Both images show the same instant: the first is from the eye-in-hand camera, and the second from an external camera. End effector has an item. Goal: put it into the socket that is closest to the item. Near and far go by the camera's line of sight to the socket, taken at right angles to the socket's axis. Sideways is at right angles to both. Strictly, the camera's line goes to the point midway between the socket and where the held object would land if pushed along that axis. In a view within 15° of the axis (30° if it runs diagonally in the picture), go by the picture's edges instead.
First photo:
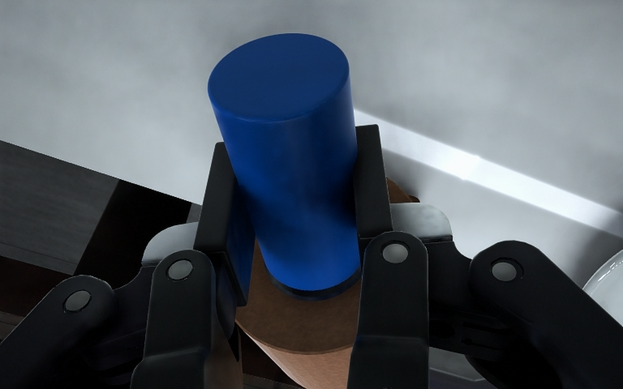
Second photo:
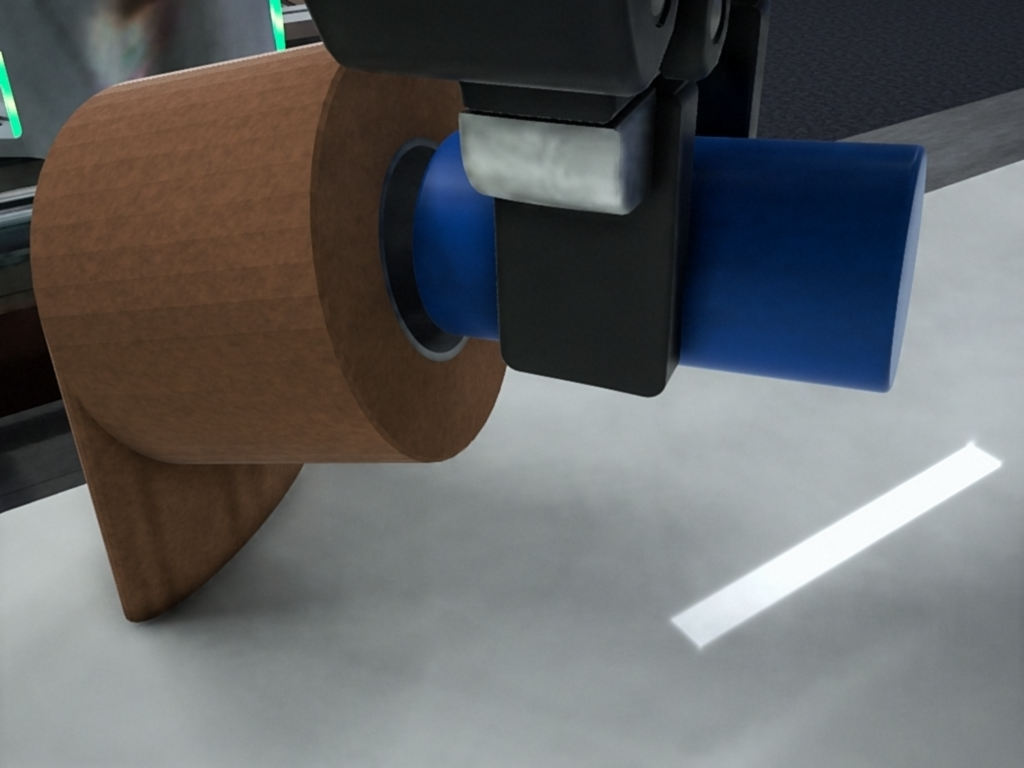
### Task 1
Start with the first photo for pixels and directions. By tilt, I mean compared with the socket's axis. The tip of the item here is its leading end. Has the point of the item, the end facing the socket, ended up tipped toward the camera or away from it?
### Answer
Toward the camera
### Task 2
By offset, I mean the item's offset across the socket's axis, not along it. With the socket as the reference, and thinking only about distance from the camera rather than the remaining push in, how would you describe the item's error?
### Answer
Closer to the camera than the target
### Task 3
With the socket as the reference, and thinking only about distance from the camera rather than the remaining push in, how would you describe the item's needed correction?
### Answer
Further from the camera
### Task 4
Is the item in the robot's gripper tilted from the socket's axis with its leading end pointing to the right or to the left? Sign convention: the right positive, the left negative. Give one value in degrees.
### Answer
-9
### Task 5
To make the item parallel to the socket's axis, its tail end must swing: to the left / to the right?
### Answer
left
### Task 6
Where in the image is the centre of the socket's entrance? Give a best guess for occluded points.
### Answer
(317,248)
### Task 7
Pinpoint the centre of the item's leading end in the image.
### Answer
(314,246)
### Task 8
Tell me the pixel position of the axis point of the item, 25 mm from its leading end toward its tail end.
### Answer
(302,188)
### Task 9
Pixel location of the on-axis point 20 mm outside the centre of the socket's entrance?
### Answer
(299,213)
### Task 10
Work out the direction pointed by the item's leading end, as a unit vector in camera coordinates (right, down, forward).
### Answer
[0.13, 0.66, 0.74]
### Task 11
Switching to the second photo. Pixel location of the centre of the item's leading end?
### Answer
(462,233)
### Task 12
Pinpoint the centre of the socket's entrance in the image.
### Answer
(435,250)
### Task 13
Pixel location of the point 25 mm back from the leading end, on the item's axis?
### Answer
(626,247)
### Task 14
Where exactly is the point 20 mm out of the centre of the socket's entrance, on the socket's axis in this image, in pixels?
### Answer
(562,237)
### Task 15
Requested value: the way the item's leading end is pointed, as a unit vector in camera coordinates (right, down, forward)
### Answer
[-0.90, -0.14, 0.41]
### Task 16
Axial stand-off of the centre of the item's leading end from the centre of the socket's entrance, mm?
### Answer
5.4 mm
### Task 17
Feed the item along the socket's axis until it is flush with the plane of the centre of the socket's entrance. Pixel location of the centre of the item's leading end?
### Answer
(429,236)
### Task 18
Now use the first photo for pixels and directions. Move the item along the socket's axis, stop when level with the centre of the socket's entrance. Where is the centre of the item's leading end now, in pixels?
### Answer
(319,255)
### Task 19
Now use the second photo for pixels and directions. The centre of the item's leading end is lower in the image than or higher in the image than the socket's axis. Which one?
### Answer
higher
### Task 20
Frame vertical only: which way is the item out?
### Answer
Toward the top
